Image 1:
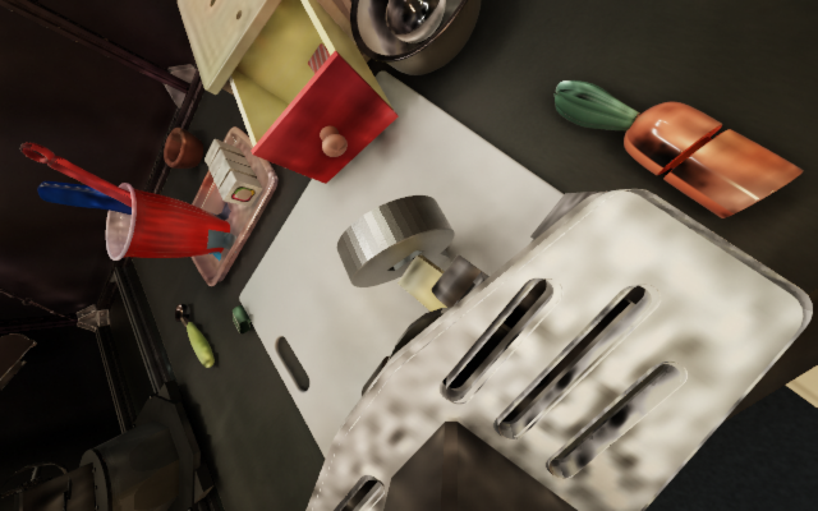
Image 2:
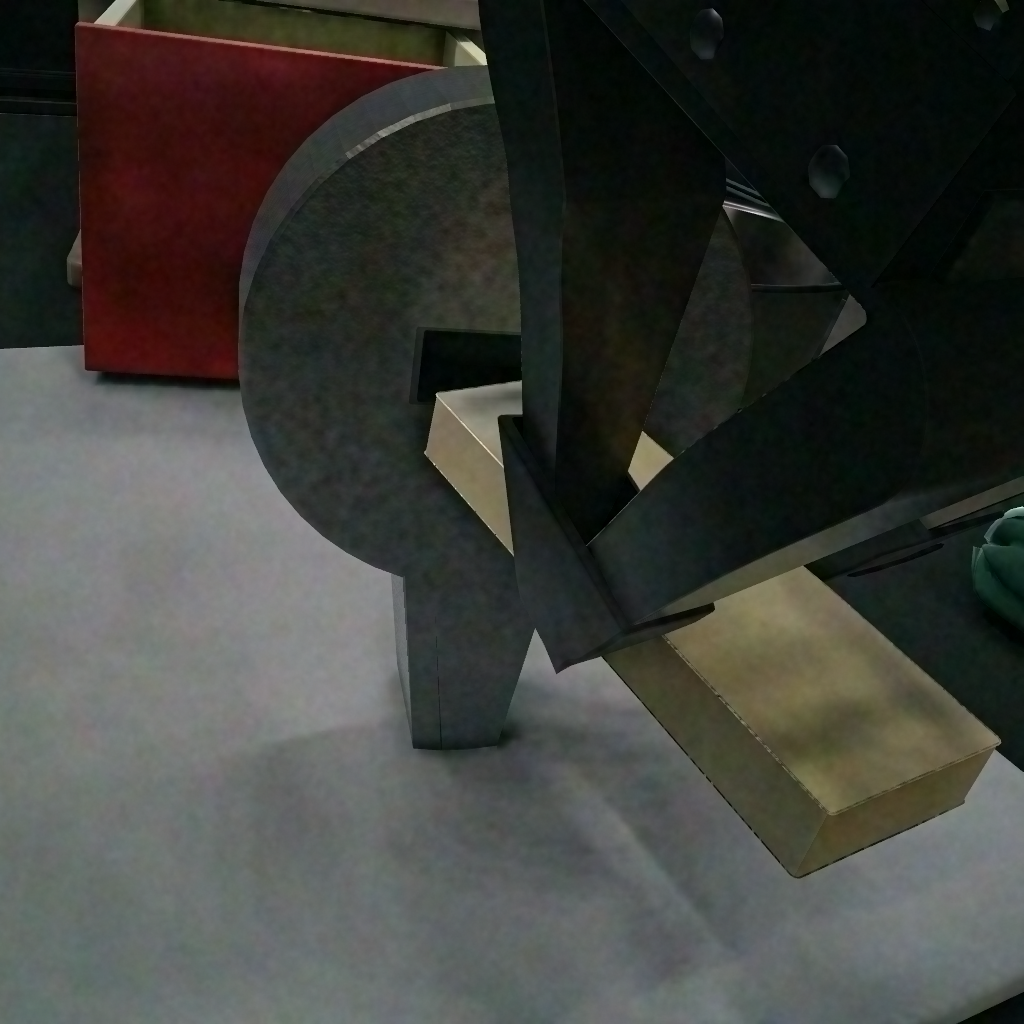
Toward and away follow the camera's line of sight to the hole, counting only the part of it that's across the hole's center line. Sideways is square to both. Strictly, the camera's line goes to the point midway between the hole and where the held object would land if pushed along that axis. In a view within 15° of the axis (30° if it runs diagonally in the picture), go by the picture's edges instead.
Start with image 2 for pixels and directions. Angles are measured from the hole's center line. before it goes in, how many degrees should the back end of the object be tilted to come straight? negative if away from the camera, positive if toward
+19°

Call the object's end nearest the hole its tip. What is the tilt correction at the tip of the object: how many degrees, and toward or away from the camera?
19° away from the camera

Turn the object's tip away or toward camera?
away

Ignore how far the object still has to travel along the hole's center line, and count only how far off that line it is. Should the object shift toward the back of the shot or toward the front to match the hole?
Toward the front

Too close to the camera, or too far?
Too far.

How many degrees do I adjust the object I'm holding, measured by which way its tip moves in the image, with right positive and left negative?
15°

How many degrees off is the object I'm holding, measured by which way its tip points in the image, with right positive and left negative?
-15°

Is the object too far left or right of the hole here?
left

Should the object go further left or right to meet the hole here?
right

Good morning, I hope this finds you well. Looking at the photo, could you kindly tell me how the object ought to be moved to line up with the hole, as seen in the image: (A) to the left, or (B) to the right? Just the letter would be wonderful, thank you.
B
